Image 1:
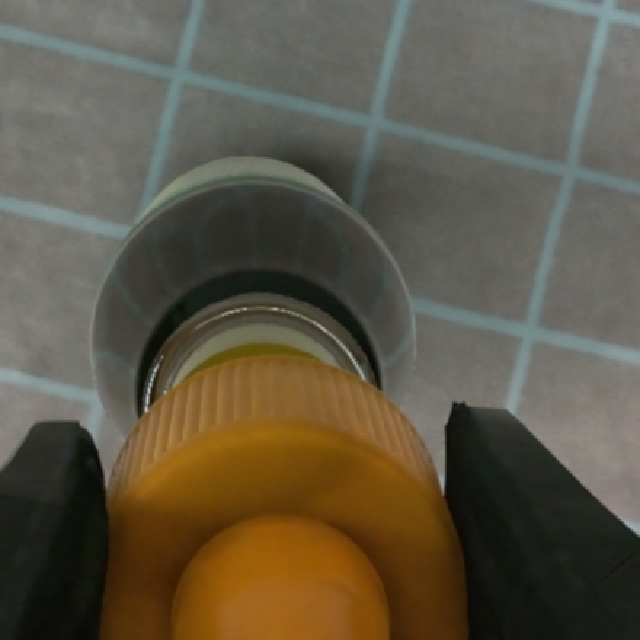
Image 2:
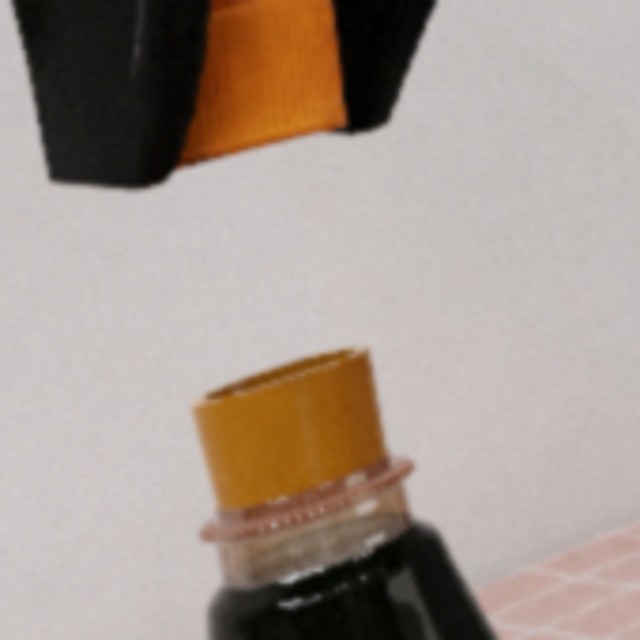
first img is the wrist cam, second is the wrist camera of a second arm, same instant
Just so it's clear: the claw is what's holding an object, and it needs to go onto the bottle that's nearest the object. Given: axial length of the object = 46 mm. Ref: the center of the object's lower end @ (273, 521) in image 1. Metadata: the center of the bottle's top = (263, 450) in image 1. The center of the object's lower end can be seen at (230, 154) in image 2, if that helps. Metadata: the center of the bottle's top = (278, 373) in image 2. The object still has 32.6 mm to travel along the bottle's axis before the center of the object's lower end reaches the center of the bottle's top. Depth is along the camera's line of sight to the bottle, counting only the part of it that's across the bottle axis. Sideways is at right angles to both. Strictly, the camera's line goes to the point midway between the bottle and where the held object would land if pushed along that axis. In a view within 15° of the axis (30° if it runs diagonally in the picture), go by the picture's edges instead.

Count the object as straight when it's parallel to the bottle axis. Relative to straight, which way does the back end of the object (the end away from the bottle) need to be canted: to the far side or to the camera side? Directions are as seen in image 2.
Far side

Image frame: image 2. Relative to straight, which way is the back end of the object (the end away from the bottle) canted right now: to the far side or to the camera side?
Camera side

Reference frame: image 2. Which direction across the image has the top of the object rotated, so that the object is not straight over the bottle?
Right

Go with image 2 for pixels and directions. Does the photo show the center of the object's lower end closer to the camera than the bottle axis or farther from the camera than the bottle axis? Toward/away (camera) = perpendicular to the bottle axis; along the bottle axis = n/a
farther

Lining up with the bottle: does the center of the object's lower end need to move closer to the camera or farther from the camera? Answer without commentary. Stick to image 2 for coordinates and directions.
closer

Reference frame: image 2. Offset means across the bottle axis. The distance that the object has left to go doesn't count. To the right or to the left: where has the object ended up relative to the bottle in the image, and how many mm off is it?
To the left, 1.5 mm

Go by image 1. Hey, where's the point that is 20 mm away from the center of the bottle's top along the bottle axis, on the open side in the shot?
(268, 505)

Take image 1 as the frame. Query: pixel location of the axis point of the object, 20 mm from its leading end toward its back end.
(282, 623)

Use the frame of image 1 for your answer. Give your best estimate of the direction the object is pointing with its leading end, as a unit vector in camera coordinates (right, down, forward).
[-0.01, -0.04, 1.00]

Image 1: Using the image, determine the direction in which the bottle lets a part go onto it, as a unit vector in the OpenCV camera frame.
[-0.01, 0.01, 1.00]

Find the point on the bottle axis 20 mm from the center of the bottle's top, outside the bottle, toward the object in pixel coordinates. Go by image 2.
(254, 237)

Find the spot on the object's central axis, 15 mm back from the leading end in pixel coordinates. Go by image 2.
(220, 50)

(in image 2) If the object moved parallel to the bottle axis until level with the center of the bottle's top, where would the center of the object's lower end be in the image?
(267, 376)

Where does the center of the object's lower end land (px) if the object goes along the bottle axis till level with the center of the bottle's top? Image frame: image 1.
(264, 428)

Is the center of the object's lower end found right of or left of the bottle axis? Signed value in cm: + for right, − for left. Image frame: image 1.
0.04
